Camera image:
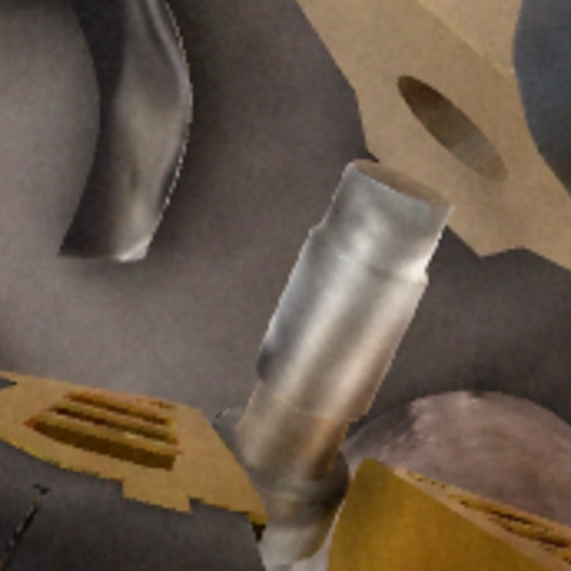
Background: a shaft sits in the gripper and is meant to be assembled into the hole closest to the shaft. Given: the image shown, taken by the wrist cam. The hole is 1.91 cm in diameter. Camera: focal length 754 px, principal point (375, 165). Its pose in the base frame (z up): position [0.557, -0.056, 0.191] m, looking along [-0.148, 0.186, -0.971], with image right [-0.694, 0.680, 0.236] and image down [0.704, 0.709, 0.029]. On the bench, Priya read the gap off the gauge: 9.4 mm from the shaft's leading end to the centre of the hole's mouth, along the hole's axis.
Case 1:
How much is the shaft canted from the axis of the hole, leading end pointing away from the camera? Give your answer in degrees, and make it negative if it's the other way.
-19.1

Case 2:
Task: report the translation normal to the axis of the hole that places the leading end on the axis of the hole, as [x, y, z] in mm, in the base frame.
[0.0, 0.3, -1.8]

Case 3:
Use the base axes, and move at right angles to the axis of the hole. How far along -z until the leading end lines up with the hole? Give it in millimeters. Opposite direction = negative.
+1.8

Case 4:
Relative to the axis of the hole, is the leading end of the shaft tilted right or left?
left

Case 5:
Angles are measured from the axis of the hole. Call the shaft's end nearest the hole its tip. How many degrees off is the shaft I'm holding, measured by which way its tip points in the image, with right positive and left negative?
-19.9°

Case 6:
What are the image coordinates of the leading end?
(402, 181)

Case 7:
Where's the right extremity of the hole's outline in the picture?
(505, 182)

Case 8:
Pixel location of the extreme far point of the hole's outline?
(438, 142)

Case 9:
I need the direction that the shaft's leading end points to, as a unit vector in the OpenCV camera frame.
[0.40, -0.90, -0.16]

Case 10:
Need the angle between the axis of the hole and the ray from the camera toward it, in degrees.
75.5

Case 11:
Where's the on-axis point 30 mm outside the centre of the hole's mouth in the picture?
(283, 302)

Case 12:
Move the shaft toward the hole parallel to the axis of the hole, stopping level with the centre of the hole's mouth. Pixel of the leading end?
(454, 128)
